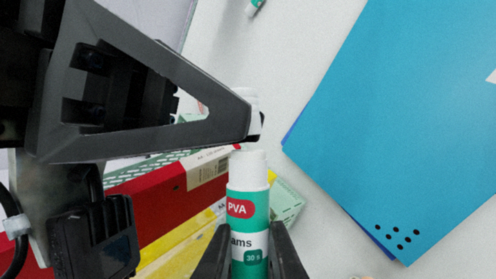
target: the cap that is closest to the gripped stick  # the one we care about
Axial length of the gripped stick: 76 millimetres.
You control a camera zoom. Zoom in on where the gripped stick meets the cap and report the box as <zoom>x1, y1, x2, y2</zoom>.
<zoom>130, 49, 360, 279</zoom>
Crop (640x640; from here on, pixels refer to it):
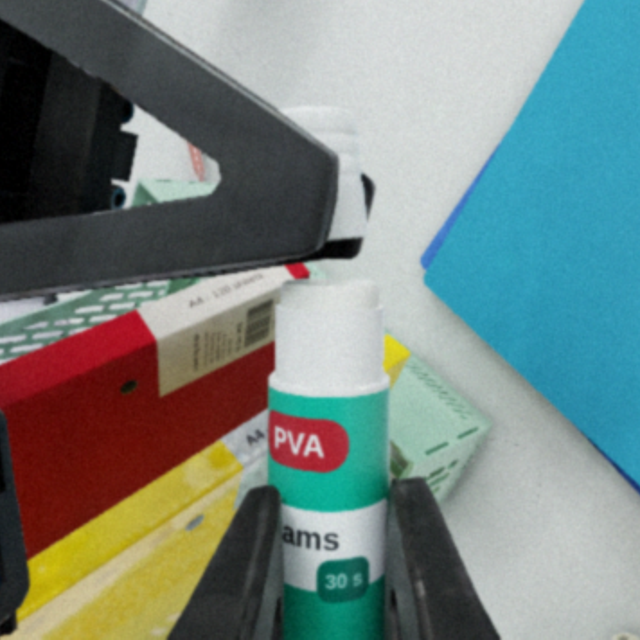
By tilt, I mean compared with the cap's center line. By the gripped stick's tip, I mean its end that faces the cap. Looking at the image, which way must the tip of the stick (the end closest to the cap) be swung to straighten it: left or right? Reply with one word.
left
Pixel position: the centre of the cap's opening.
(308,242)
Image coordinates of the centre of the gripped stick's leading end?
(329,280)
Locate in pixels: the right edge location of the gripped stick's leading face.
(379,281)
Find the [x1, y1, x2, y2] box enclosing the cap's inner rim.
[254, 236, 361, 248]
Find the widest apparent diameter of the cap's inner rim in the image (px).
108 px
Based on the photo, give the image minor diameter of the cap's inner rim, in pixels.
3 px
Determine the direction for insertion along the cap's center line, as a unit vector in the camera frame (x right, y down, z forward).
[-0.11, -0.99, 0.00]
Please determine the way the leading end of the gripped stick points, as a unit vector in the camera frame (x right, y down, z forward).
[0.01, -1.00, -0.01]
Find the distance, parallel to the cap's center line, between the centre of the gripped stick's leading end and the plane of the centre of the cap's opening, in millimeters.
6 mm
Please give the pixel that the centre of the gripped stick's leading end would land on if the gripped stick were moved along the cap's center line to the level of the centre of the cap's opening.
(325,240)
